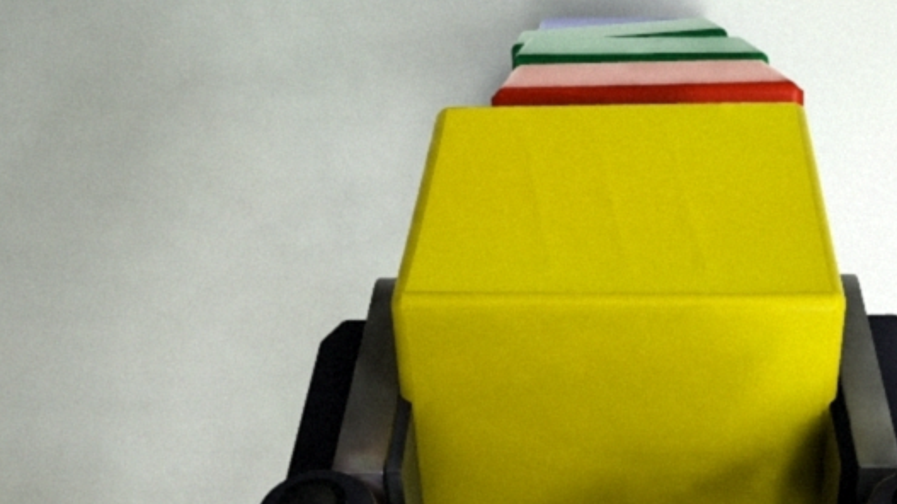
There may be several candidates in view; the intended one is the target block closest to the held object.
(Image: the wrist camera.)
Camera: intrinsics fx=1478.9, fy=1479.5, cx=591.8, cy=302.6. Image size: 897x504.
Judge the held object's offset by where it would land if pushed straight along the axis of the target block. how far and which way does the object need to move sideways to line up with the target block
4.8 mm right

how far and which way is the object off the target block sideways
4.8 mm left

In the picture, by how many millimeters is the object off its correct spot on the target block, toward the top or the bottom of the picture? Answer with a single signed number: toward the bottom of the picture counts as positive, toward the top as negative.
-2.3 mm

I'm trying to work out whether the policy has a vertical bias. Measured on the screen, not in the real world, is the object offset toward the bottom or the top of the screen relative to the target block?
Top

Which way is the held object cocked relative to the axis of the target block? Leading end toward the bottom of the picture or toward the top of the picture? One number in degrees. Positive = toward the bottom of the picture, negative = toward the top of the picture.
-20

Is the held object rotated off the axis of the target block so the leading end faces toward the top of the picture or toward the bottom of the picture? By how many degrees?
Up, 20°
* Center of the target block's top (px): (648, 237)
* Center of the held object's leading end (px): (621, 257)
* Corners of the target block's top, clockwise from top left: (488, 88), (804, 81), (801, 379), (500, 385)
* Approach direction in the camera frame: [0.01, -0.24, 0.97]
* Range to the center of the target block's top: 24.0 cm
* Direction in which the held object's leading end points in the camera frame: [0.01, -0.55, 0.83]

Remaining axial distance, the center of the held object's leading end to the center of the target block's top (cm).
Can't tell exactly from nearly end-on: roughly 1.40 to 3.90 cm. A side view would settle it.
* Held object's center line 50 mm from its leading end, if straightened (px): (626, 351)
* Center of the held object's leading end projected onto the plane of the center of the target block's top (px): (619, 223)
